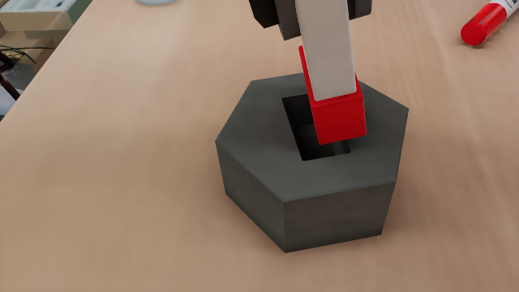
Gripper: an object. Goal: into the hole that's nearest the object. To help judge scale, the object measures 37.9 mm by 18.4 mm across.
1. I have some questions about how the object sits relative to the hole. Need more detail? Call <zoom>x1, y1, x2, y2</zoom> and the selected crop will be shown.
<zoom>210, 0, 490, 280</zoom>
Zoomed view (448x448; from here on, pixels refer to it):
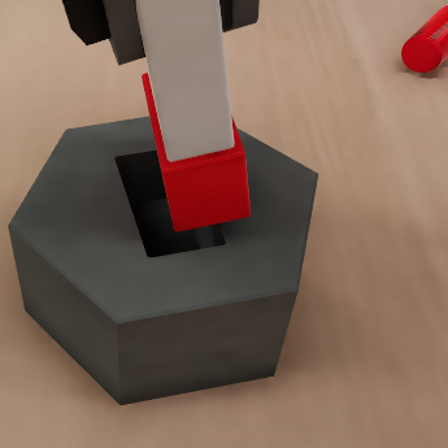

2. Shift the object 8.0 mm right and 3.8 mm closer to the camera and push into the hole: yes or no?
No. That move goes the wrong way. Swing the object's top 10° right and 3° farther from the camera, pivoting on its leading end. Roll it 7° counterclockwise, as seen from its top. Move the object 8.0 mm left and 3.8 mm closer to the camera. Then guide it straight in.

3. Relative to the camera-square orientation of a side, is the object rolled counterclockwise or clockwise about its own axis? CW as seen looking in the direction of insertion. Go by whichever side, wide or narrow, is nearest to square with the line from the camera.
counterclockwise
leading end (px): (198, 172)
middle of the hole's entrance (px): (166, 197)
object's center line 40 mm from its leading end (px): (177, 39)
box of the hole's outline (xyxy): [113, 145, 226, 258]
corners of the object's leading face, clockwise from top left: (154, 134), (219, 119), (251, 217), (175, 234)
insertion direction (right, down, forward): [0.06, 0.69, 0.72]
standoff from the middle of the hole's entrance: 5.8 mm
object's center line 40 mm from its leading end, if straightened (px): (211, 31)
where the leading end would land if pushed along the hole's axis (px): (197, 189)
